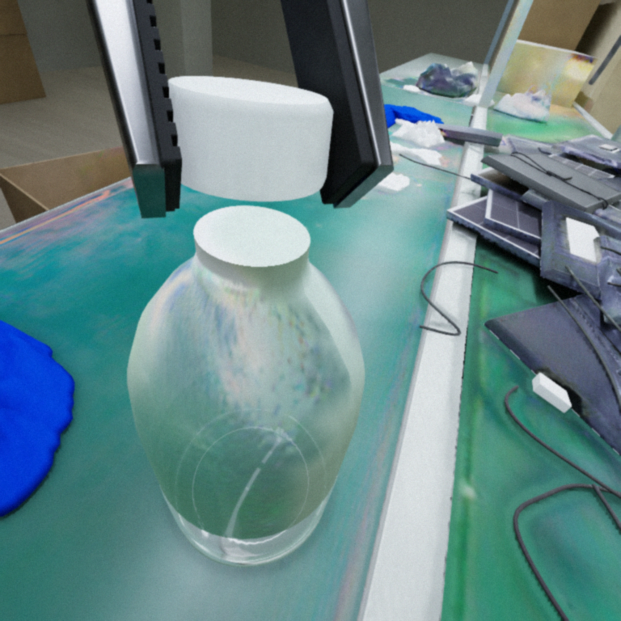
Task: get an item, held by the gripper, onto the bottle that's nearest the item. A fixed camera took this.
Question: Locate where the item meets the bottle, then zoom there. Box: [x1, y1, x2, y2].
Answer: [120, 80, 410, 370]
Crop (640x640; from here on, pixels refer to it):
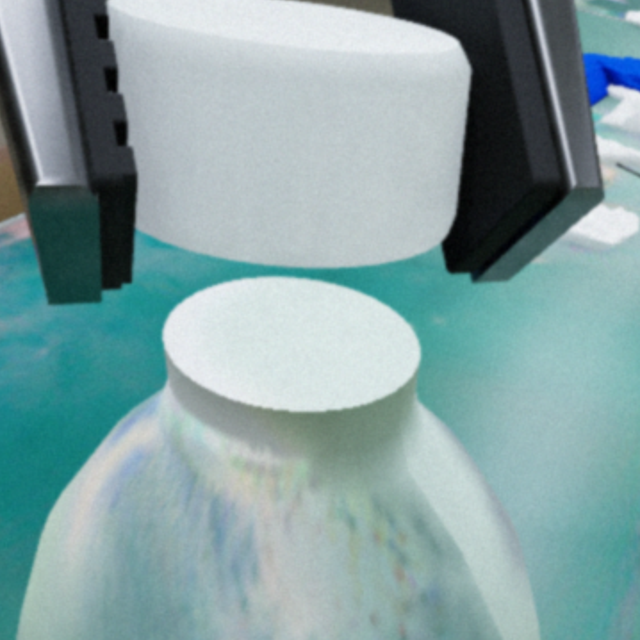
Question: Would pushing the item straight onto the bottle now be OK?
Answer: No. Swing the item's tail end 4.7° toward the camera, pivoting on its leading end. Move the item 1.4 mm right and 1.6 mm toward the camera. Then push it straight on.
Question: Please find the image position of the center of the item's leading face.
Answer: x=287, y=205
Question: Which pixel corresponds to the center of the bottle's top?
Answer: x=295, y=336
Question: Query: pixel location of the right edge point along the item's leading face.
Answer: x=451, y=219
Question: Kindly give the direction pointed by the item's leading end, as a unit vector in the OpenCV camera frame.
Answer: [-0.12, 0.78, 0.61]
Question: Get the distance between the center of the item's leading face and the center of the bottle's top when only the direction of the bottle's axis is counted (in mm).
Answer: 14.9
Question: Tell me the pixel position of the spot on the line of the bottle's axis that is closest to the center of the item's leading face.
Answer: x=301, y=212
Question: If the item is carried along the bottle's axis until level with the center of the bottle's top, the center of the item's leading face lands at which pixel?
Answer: x=283, y=328
